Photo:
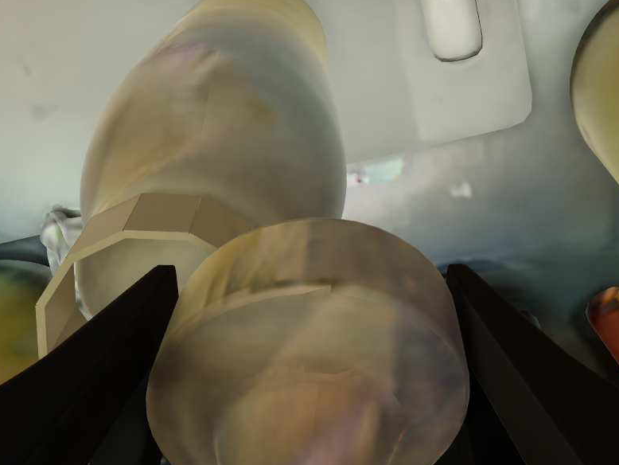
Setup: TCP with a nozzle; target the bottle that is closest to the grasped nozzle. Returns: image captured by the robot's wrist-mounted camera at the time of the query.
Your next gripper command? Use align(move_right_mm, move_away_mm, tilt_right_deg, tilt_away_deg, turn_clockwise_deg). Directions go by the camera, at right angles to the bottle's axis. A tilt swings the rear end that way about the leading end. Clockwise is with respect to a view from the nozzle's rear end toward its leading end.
align(-24.9, 8.5, 0, -5, 0)
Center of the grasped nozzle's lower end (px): x=315, y=327
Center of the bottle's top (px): x=156, y=335
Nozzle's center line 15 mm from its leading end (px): x=315, y=404
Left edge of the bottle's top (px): x=34, y=321
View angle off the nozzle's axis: 41°
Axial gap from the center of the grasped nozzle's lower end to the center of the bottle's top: 4.7 mm
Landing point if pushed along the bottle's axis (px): x=314, y=310
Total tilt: 5°
